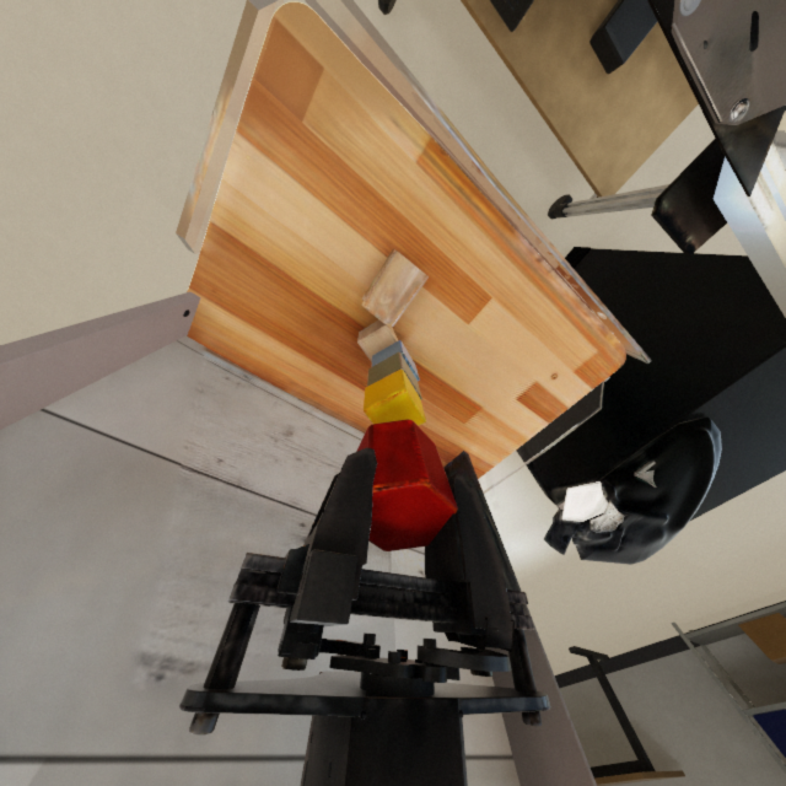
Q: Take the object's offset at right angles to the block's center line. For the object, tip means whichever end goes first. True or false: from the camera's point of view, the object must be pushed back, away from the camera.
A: False

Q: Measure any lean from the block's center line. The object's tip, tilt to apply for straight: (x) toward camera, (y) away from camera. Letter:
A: x

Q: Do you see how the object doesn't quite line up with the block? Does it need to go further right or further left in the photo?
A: It needs to go further right.

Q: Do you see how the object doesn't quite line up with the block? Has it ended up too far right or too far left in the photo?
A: It's ended up too far left.

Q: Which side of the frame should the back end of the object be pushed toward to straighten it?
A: Left
